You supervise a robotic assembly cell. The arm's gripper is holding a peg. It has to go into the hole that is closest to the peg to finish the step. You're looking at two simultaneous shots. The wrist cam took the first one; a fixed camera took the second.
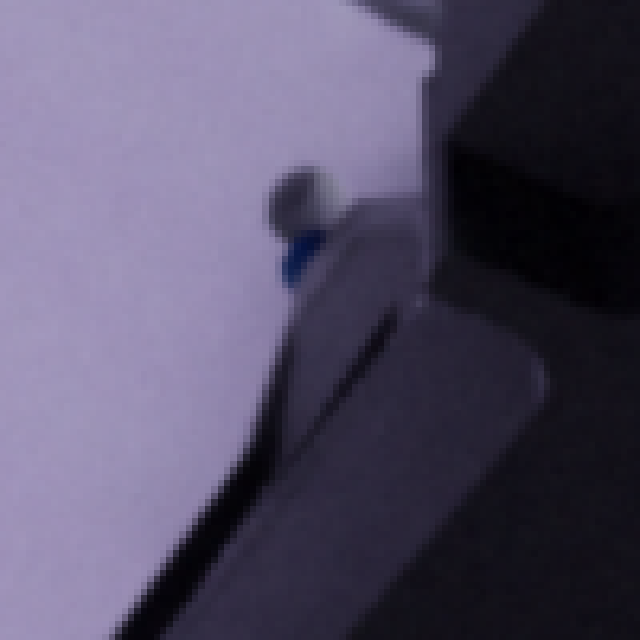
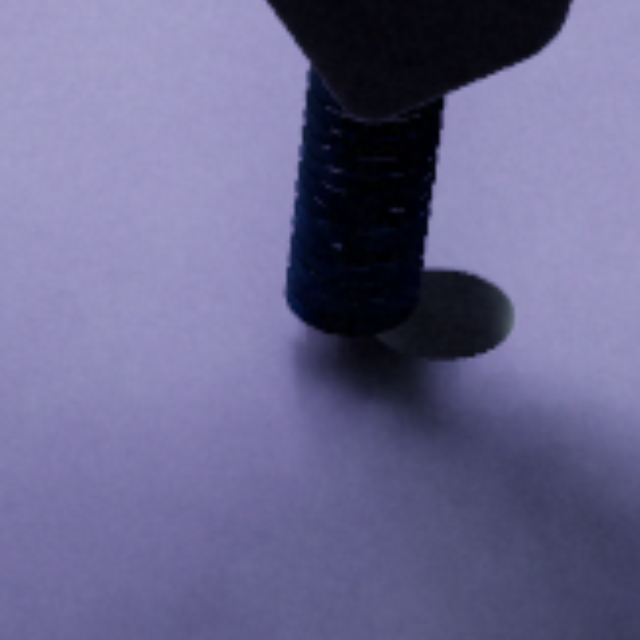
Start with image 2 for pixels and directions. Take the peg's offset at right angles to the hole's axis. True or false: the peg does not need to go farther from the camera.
False
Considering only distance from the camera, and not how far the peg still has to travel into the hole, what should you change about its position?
Move it farther from the camera
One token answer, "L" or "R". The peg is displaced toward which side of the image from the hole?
L
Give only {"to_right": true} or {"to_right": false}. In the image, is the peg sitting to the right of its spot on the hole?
{"to_right": false}
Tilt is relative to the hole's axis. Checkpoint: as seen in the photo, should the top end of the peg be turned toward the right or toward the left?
left
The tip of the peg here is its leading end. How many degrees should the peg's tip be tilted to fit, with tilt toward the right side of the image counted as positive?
5°
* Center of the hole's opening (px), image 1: (308, 208)
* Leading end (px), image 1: (314, 264)
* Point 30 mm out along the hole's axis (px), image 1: (389, 285)
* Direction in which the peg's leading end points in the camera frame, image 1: [-0.30, -0.07, 0.95]
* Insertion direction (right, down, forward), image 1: [-0.25, -0.14, 0.96]
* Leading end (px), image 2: (351, 298)
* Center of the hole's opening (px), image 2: (440, 312)
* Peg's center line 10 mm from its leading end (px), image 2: (367, 160)
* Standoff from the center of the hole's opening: 2.5 mm
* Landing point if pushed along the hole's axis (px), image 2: (350, 331)
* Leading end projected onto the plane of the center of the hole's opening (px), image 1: (308, 258)
